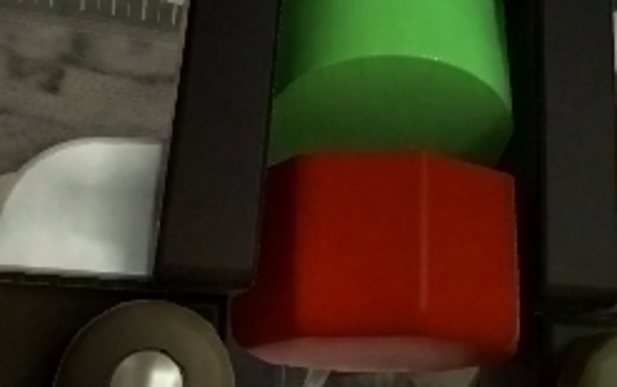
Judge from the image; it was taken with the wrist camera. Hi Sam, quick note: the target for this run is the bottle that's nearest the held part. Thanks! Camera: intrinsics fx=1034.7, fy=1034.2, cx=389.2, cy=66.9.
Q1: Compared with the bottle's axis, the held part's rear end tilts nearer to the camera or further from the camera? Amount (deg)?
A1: 17.3° further

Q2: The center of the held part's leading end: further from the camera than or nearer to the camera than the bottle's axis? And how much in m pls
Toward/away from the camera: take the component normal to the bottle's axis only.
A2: 0.0026 m further

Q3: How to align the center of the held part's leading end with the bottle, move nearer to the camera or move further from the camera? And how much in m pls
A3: 0.0026 m nearer

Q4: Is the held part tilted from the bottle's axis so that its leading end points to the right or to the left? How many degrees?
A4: 1.7° right

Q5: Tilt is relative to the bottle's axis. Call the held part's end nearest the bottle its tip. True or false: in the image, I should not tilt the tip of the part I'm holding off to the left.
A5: False
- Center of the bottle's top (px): (387, 138)
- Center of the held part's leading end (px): (380, 194)
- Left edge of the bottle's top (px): (259, 141)
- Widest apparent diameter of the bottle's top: 253 px
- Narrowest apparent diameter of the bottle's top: 154 px
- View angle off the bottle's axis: 53.1°
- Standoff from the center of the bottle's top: 0.0040 m
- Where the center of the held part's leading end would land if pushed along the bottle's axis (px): (379, 156)
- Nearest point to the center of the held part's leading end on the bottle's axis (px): (388, 177)
